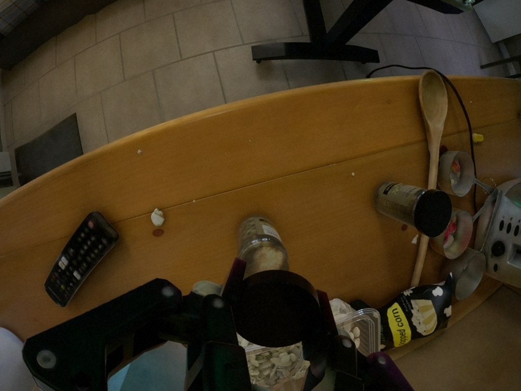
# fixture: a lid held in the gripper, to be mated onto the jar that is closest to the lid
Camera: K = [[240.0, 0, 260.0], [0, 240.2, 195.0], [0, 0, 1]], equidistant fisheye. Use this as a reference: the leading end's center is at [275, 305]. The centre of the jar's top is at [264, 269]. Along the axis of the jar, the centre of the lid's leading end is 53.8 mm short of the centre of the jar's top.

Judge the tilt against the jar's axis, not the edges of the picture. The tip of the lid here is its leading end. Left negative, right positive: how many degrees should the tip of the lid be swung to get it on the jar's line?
-9°
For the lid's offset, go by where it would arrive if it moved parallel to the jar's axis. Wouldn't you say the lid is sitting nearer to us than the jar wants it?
Yes
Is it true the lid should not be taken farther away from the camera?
No
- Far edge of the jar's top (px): [269, 289]
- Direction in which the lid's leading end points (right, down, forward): [0.07, -0.22, 0.97]
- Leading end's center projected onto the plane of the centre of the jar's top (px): [264, 260]
